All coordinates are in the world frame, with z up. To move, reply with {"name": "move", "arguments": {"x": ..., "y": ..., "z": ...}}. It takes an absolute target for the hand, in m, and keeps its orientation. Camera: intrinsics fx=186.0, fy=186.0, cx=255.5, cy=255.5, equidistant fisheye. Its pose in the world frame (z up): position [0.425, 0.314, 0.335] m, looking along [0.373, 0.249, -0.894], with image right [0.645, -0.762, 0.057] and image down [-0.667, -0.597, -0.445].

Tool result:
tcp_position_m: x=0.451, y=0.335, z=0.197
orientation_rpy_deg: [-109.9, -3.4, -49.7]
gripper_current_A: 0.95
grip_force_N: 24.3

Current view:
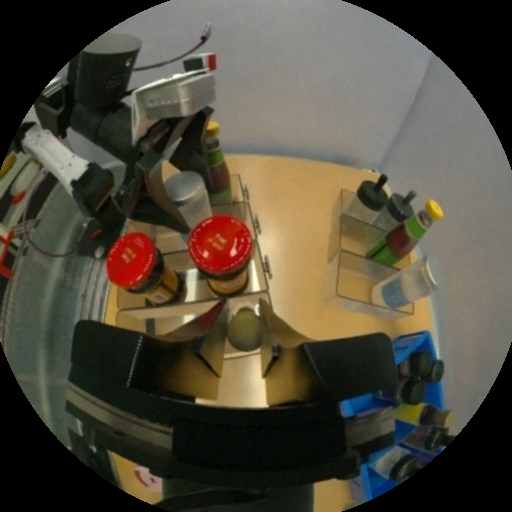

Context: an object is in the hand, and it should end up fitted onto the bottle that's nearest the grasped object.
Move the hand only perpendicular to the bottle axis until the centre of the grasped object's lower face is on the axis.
{"name": "move", "arguments": {"x": 0.460, "y": 0.344, "z": 0.197}}
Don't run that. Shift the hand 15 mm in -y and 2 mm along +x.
{"name": "move", "arguments": {"x": 0.453, "y": 0.320, "z": 0.197}}
